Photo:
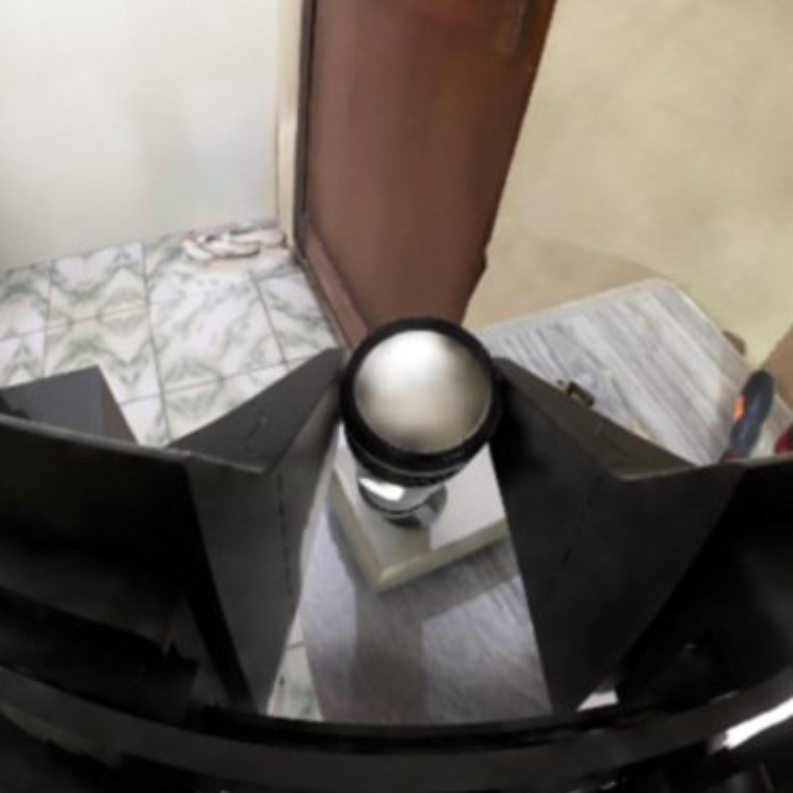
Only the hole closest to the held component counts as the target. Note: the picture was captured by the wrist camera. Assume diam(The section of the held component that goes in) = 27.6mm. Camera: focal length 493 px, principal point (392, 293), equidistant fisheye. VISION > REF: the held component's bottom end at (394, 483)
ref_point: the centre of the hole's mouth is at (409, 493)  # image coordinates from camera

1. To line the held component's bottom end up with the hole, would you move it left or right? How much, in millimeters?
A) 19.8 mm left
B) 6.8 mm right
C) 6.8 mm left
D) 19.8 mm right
B
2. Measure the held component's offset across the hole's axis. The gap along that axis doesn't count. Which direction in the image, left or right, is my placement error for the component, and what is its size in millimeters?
Left, 6.8 mm
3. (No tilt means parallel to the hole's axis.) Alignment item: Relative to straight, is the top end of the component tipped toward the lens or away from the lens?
The top end is tipped 16° toward the lens.
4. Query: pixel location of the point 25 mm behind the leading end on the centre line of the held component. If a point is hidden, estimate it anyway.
(398, 470)
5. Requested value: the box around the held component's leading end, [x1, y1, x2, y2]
[357, 448, 430, 518]
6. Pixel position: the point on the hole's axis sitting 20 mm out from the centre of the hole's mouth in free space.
(417, 470)
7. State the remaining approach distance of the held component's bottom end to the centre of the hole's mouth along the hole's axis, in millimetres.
4.7 mm
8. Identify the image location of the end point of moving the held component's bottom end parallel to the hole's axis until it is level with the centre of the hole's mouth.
(392, 488)
